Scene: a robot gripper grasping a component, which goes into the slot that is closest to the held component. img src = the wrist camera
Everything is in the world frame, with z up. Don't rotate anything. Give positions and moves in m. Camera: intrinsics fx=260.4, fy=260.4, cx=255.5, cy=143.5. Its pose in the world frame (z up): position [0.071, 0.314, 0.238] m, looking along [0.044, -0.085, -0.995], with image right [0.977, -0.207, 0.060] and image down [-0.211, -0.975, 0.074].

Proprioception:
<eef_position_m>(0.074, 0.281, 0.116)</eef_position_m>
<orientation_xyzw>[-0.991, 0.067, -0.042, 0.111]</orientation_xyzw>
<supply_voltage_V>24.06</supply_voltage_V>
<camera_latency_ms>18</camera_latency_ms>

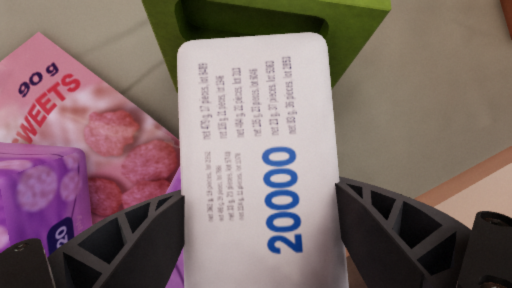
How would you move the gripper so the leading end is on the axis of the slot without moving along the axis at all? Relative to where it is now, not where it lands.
(0.000, 0.001, 0.001)
